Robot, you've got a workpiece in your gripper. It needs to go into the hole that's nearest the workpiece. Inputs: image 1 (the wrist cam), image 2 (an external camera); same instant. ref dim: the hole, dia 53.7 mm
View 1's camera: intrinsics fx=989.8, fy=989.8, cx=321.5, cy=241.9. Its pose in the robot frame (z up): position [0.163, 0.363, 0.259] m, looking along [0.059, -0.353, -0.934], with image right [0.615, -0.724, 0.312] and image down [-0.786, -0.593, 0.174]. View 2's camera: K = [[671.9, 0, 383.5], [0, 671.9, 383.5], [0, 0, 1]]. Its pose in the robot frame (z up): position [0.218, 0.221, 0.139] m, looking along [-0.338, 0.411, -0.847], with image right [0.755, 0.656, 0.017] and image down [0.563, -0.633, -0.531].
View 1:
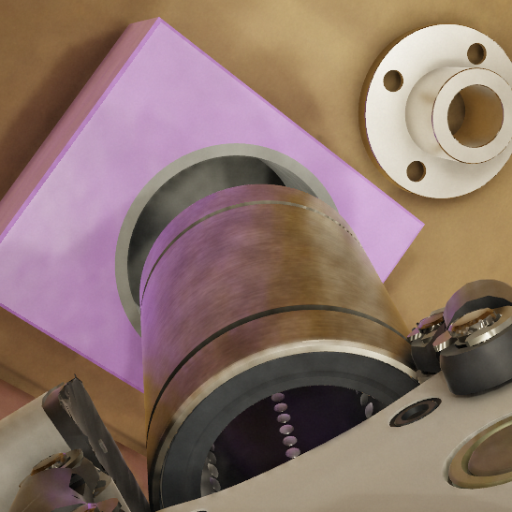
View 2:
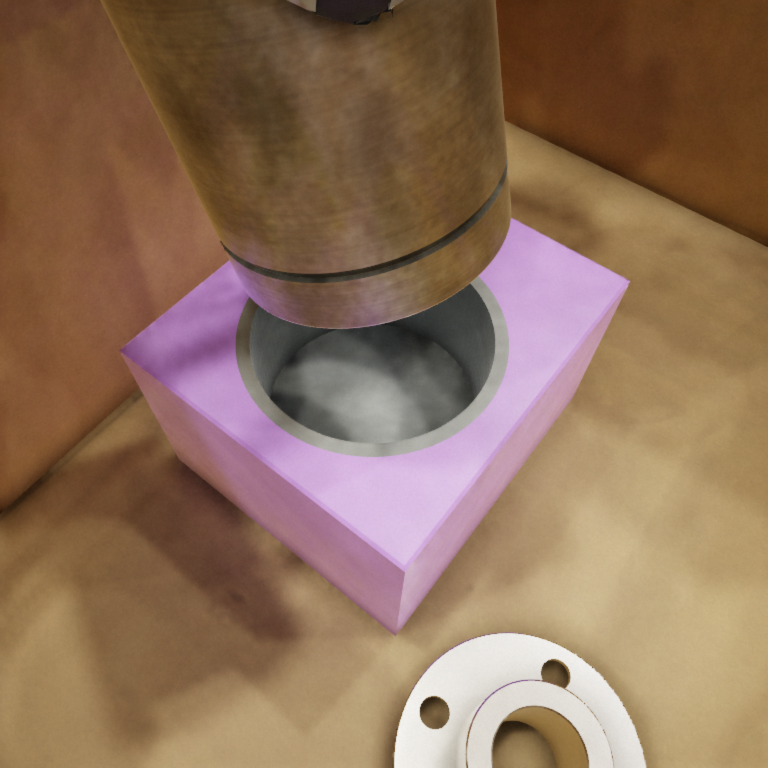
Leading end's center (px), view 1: [255, 290]
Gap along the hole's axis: 30 mm
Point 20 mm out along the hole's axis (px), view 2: [373, 272]
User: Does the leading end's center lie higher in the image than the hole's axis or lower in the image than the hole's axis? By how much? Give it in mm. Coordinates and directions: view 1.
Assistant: Lower, 1 mm
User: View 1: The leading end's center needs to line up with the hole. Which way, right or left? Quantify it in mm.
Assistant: Right, 2 mm
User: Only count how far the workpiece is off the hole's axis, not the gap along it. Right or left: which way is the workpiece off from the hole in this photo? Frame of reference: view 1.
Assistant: It's off to the left.
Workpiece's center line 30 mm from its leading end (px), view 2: [326, 70]
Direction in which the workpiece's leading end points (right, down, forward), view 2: [0.21, 0.62, 0.76]
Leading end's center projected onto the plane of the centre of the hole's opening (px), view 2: [370, 325]
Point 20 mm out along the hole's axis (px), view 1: [254, 278]
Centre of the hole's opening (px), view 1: [235, 261]
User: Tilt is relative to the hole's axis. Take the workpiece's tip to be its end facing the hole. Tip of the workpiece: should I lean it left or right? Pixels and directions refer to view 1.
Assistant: Left.
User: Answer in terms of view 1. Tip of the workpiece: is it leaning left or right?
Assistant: Right.
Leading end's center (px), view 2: [370, 229]
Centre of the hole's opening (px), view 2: [372, 333]
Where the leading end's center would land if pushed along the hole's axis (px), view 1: [226, 264]
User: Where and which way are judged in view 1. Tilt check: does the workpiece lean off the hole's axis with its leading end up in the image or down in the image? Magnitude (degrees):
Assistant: Up, 13°
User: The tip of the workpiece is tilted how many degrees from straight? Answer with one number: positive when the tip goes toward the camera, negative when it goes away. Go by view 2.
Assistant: +7°
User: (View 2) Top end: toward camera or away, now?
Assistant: away
